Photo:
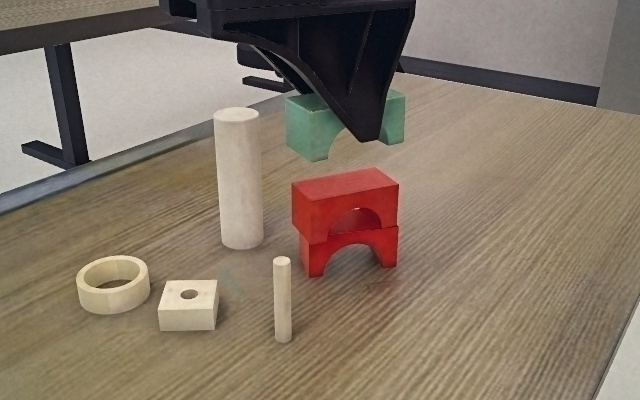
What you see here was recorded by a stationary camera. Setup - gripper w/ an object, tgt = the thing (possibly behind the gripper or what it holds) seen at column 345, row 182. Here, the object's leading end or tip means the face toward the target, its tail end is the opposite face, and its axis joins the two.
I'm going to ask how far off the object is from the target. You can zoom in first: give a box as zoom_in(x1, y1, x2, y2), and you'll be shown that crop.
zoom_in(170, 50, 410, 290)
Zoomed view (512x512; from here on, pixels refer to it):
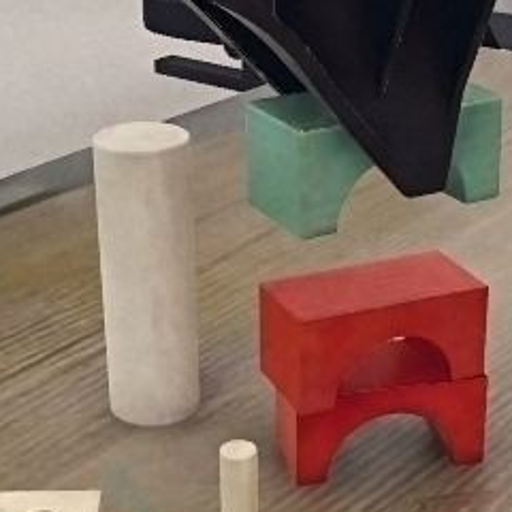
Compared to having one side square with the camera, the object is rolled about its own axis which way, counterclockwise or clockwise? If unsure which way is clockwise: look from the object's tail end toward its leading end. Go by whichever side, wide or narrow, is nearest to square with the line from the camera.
Counterclockwise
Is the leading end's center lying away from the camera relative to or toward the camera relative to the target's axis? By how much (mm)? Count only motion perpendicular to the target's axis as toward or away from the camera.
Toward, 13.1 mm
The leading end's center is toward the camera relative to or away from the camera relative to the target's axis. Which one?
Toward
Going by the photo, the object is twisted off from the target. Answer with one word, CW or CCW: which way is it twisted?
CCW
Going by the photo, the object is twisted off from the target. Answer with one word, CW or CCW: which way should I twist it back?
CW
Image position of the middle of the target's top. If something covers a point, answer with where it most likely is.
(374, 283)
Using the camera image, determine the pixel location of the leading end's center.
(374, 201)
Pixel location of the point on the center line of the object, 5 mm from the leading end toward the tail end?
(374, 183)
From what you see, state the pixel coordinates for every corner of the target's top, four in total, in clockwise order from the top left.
(256, 281), (439, 248), (492, 285), (300, 323)
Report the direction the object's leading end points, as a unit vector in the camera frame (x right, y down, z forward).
[0.01, 0.90, 0.43]
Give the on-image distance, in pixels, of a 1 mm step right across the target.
3.5
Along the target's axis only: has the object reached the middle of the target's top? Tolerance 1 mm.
No
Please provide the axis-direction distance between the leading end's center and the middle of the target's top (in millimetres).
29.8 mm
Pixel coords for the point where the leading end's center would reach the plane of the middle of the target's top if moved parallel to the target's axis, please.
(371, 303)
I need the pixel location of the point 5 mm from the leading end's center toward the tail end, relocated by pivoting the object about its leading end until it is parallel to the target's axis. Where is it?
(374, 183)
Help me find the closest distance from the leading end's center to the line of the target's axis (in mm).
13.1 mm
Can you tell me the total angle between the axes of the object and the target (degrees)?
0.9 degrees
